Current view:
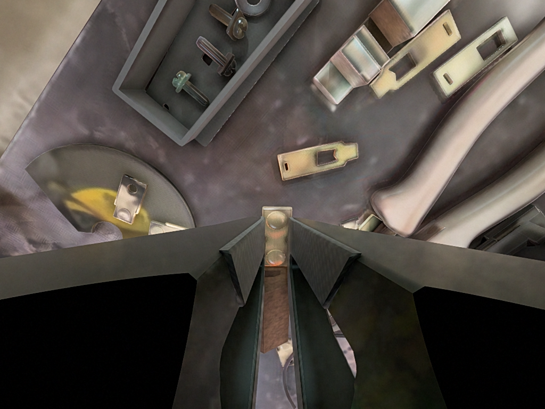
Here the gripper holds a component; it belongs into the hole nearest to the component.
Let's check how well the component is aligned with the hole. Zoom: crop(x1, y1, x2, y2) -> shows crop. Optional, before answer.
crop(200, 180, 320, 300)
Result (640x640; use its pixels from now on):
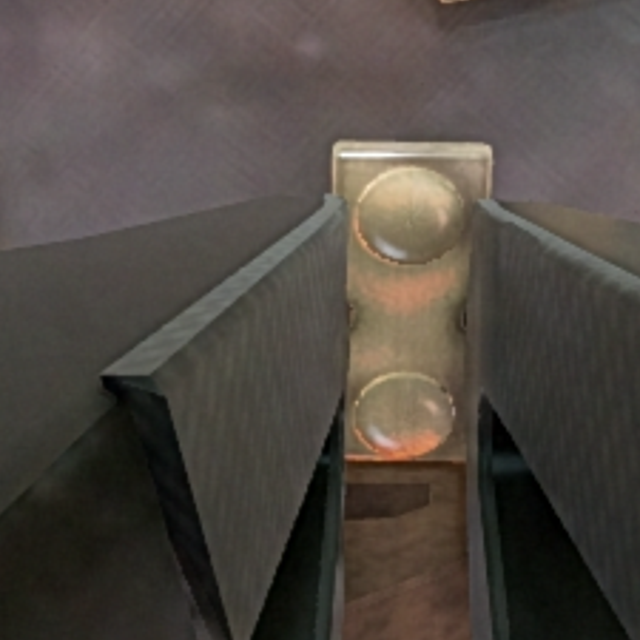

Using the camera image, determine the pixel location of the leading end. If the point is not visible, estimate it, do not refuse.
(402, 459)

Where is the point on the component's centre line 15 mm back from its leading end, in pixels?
(409, 270)

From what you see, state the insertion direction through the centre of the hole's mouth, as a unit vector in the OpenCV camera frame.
[-0.01, 0.93, 0.36]

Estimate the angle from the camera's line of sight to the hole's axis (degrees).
53

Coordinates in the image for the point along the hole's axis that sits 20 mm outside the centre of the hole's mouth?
(346, 224)

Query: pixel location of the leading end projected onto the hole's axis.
(346, 489)

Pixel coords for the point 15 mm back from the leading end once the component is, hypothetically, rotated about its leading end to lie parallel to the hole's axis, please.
(406, 261)

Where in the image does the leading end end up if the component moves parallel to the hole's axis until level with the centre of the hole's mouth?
(402, 469)

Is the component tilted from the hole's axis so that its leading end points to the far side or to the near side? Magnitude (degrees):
5 degrees to the far side

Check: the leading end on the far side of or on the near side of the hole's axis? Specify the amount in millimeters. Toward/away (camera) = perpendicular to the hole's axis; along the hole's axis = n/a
3 mm to the far side

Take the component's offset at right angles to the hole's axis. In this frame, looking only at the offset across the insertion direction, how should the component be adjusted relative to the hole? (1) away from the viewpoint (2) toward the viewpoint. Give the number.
2

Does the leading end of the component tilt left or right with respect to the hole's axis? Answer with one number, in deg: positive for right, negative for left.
-1
